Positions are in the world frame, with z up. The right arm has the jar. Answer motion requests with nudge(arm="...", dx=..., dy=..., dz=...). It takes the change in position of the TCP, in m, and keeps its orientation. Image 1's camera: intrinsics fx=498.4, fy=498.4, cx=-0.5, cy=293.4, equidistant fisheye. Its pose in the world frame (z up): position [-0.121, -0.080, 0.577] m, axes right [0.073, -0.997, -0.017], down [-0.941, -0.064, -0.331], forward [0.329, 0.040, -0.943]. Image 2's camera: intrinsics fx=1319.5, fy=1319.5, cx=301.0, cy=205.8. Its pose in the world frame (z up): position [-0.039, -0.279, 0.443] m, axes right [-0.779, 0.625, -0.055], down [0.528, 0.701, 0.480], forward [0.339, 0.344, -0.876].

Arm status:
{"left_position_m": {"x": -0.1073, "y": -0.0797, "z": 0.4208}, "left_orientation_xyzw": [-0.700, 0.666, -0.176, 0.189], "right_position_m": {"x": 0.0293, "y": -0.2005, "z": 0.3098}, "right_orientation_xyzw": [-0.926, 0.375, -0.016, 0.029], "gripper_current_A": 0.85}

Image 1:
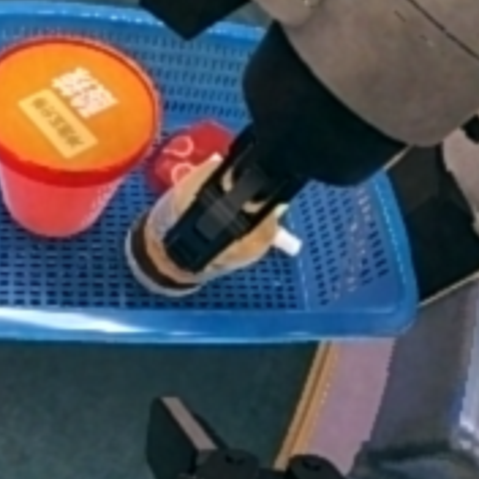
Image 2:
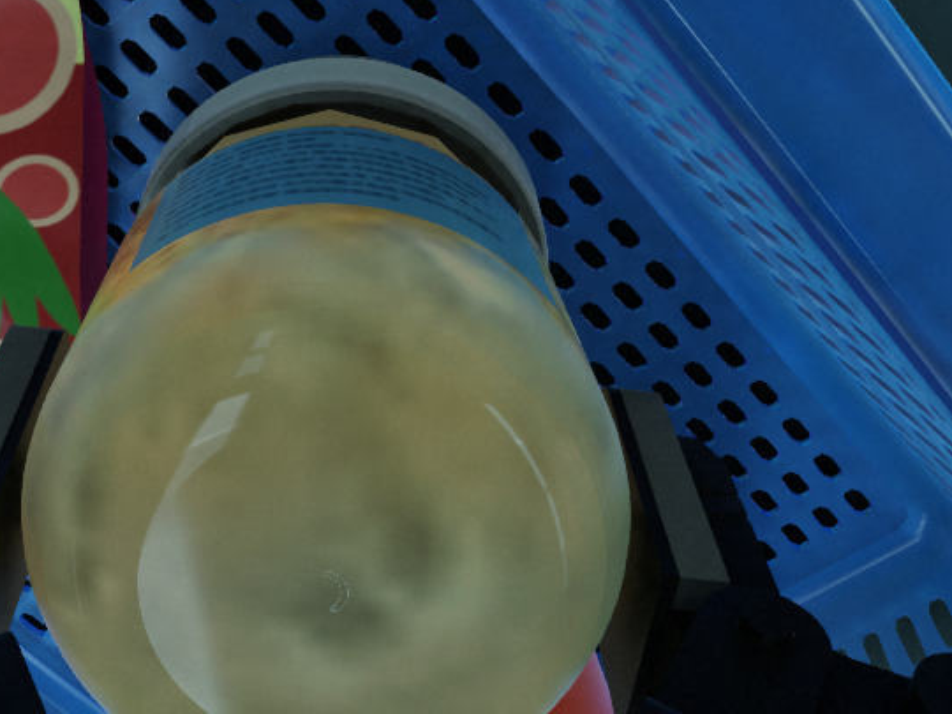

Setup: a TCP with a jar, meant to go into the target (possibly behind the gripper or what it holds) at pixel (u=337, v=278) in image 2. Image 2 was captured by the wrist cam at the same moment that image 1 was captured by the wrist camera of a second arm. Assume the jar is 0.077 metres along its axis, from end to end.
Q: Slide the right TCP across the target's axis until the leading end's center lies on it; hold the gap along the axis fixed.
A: nudge(arm="right", dx=0.0015, dy=0.0031, dz=0.0000)

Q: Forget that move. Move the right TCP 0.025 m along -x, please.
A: nudge(arm="right", dx=-0.0250, dy=0.0000, dz=0.0000)
